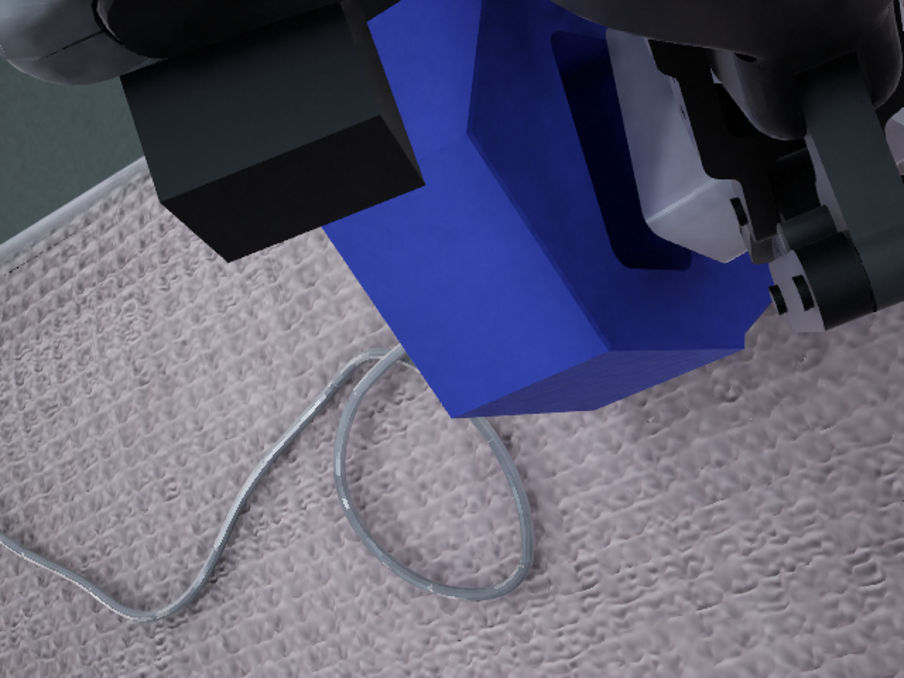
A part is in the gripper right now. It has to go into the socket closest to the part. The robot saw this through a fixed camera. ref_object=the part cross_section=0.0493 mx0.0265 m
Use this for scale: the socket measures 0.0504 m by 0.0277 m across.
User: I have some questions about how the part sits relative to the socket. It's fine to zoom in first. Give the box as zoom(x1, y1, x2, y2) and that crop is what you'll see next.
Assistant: zoom(444, 0, 904, 460)
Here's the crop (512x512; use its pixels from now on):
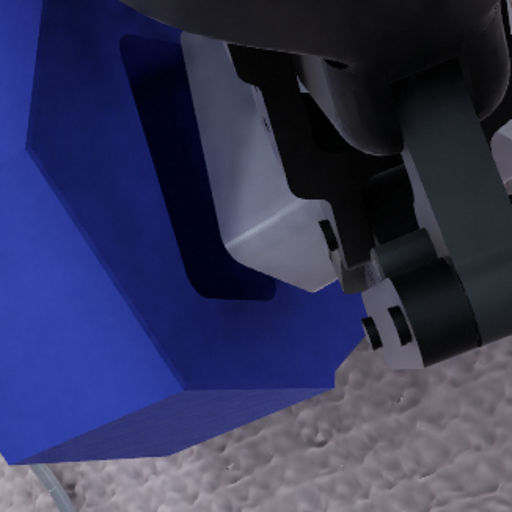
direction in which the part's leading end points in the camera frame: [-0.68, 0.42, 0.60]
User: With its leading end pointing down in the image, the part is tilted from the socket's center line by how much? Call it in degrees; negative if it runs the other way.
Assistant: 5
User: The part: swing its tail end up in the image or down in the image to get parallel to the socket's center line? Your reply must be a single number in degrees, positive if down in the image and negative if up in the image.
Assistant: 5
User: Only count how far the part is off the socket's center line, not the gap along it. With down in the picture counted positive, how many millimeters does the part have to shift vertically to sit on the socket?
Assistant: -3 mm
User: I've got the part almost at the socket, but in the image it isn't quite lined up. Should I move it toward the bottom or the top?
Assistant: top
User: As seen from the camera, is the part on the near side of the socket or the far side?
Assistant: far
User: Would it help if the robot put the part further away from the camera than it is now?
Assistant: No
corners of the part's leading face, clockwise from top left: (176, 22), (272, 70), (324, 298), (225, 257)
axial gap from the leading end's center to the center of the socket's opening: 9 mm
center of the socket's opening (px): (198, 168)
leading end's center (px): (249, 159)
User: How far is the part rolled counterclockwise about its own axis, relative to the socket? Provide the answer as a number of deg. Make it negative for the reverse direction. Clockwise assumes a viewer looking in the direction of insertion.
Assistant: -16
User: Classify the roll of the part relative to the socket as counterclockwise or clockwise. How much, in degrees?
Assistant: clockwise, 16°
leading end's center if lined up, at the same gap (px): (236, 148)
